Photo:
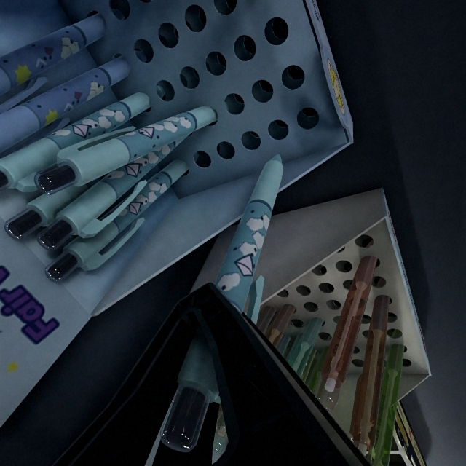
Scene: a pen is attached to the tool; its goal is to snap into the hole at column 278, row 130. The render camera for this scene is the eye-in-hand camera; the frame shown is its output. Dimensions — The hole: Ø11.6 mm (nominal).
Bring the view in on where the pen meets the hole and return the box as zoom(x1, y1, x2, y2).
zoom(220, 90, 330, 200)
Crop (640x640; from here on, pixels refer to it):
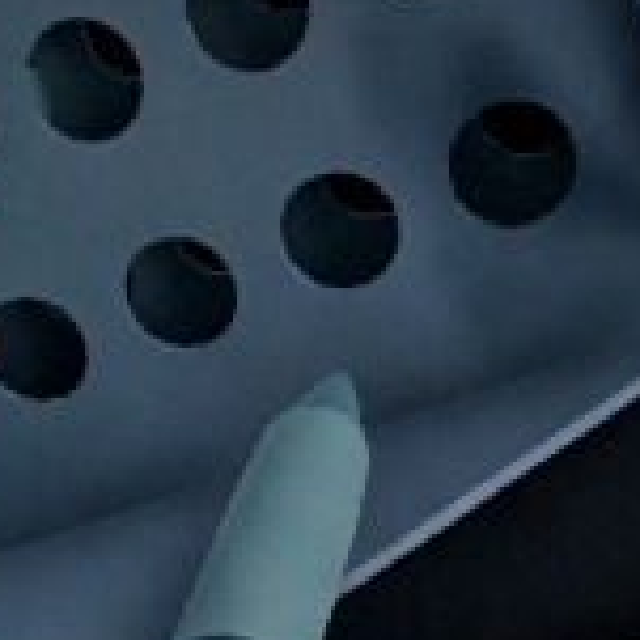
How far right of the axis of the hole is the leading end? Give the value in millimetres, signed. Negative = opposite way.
5.2
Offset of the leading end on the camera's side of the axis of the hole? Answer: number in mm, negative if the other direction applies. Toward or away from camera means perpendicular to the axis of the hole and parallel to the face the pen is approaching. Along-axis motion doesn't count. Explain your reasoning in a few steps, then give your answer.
Leading end at (339, 384), hole at (338, 232)
Gap along the axis ≈ 18.3 mm
Pushed straight in, it lands at (368, 304)
Its miss has a component of 56.5 px away from the camera
Scale that way ≈ 10.07 px/mm
Offset = 56.5 / 10.07 = 5.6 mm
Answer: -5.6
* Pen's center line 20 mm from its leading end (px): (301, 492)
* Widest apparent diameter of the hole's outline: 123 px
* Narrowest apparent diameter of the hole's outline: 119 px
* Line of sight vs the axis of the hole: 22 degrees
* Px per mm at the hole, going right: 10.5
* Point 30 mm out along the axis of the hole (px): (283, 362)
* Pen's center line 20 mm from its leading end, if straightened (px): (302, 486)
